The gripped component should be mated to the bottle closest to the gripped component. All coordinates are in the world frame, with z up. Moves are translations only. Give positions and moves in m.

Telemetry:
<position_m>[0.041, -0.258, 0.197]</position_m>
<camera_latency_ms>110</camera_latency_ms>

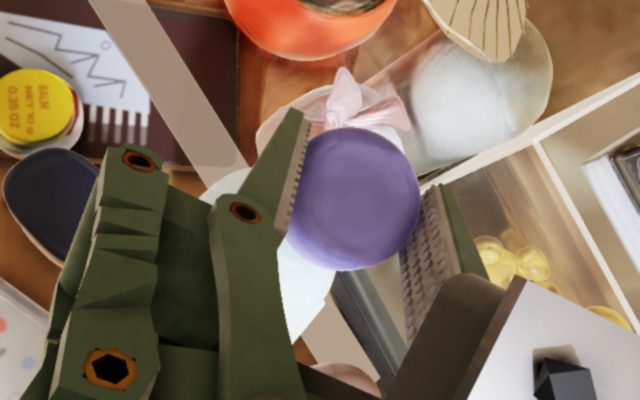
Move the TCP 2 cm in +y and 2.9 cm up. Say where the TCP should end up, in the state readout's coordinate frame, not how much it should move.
[0.041, -0.238, 0.226]
